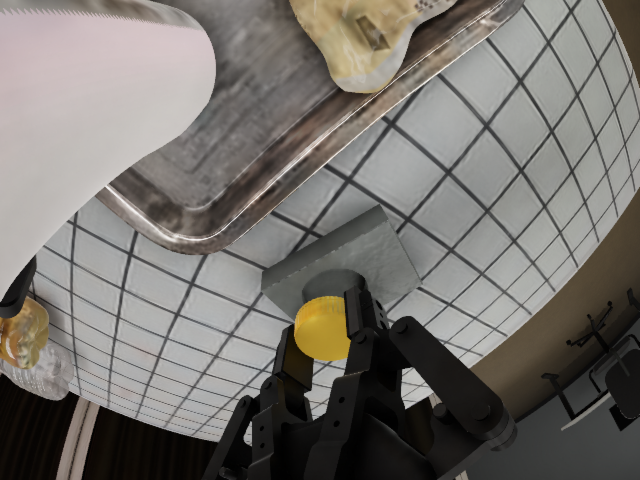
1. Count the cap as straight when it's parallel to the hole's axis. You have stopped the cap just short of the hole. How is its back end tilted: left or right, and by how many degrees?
Left, 5.5°

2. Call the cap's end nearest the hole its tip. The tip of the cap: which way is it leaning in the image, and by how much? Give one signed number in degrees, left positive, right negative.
-5.5°

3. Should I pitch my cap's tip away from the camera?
No.

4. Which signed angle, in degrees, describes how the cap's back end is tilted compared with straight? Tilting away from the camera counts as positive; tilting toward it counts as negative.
-9.3°

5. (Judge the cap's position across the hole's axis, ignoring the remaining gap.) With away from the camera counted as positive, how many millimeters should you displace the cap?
-3.0 mm

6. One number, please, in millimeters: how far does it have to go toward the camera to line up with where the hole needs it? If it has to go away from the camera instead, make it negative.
+3.0 mm

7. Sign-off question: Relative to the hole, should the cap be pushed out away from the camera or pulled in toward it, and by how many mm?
In toward the camera, 3.0 mm

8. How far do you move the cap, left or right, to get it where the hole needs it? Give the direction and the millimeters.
6.3 mm right

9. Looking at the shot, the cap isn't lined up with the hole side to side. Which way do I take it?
Right
